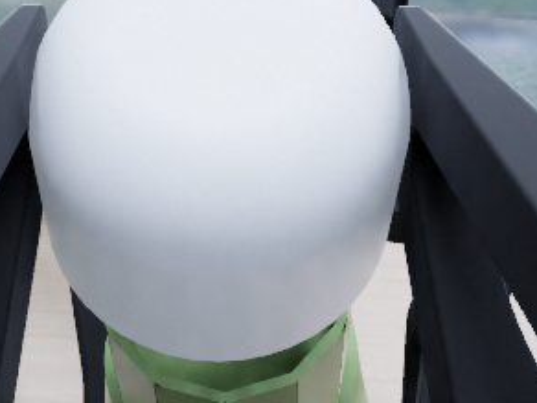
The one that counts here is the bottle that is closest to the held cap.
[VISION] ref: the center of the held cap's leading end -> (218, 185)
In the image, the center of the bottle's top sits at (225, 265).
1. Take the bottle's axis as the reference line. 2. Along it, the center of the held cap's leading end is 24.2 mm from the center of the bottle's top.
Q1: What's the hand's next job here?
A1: Swing the held cap's rear end 3 deg to the left, pivoting on its leading end. Shift the held cap 2 mm further from the camera. Then guide it straight on.

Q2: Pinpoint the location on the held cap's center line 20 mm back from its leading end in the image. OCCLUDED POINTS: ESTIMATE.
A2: (221, 89)

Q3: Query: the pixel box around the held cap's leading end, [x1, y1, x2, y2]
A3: [46, 49, 389, 363]

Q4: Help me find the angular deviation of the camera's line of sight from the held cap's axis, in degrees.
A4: 31

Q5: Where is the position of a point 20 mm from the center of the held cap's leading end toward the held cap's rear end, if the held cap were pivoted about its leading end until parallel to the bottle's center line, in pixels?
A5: (211, 87)

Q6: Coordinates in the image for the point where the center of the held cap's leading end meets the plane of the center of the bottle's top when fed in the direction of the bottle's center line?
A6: (224, 280)
